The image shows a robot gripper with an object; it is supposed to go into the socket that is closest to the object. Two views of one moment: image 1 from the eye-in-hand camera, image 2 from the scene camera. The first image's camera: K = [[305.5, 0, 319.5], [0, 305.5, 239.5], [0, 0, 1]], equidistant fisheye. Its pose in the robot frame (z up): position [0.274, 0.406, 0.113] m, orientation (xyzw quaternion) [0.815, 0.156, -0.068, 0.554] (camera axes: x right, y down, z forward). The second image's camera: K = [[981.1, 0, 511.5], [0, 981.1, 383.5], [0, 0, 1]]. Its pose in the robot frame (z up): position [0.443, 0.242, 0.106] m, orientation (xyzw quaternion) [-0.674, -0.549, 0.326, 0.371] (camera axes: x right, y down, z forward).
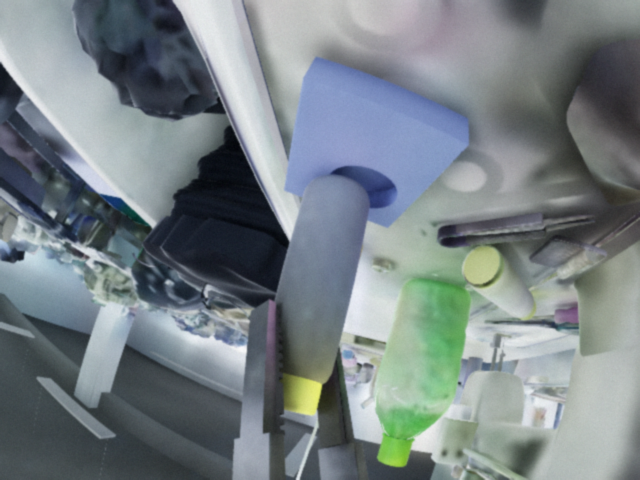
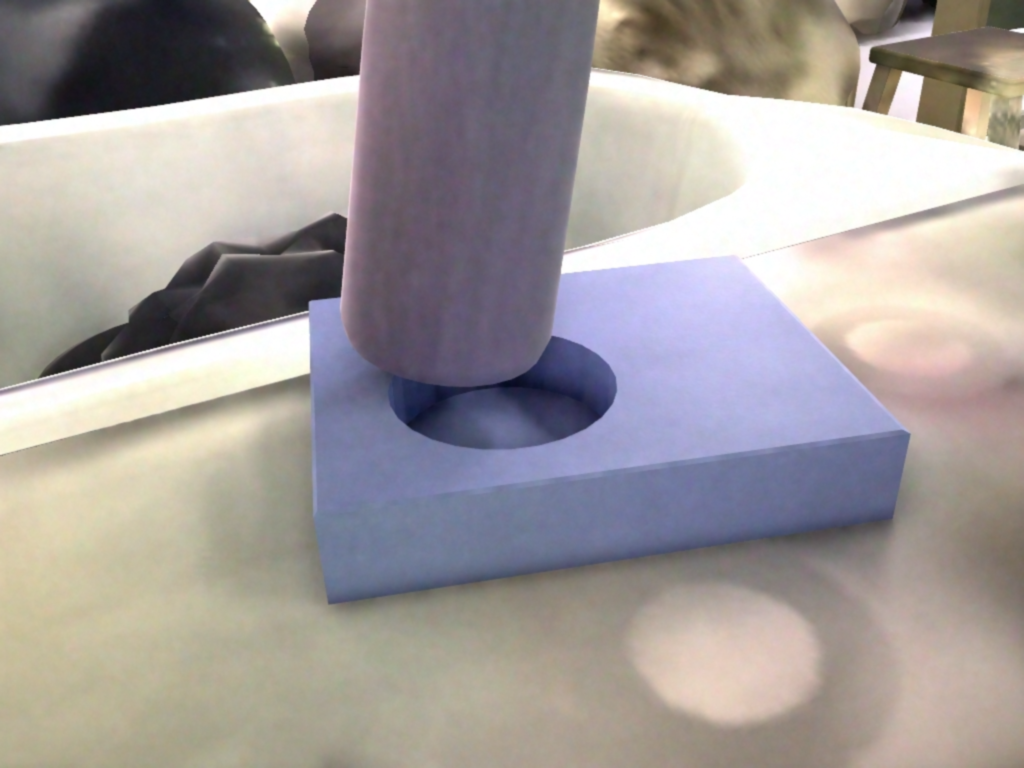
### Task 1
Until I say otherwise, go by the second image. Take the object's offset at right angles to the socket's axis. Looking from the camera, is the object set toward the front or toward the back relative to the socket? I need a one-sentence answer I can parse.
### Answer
It is set toward the back.
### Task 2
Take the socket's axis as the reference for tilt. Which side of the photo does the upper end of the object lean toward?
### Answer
The right.
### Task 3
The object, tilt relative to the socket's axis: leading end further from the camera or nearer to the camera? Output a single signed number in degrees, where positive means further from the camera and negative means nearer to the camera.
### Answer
+1
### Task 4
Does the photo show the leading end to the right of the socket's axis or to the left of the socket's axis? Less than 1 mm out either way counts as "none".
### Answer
left
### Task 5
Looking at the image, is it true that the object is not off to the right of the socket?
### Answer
Yes
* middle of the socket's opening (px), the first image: [362, 188]
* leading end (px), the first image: [337, 196]
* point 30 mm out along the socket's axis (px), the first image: [349, 236]
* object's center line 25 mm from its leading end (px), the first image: [329, 231]
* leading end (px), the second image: [445, 336]
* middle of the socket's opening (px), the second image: [502, 384]
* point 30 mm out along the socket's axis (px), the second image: [495, 223]
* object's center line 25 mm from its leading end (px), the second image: [459, 207]
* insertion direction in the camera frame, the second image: [0.03, 0.86, 0.51]
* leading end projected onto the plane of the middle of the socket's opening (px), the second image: [446, 359]
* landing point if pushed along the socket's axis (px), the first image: [339, 189]
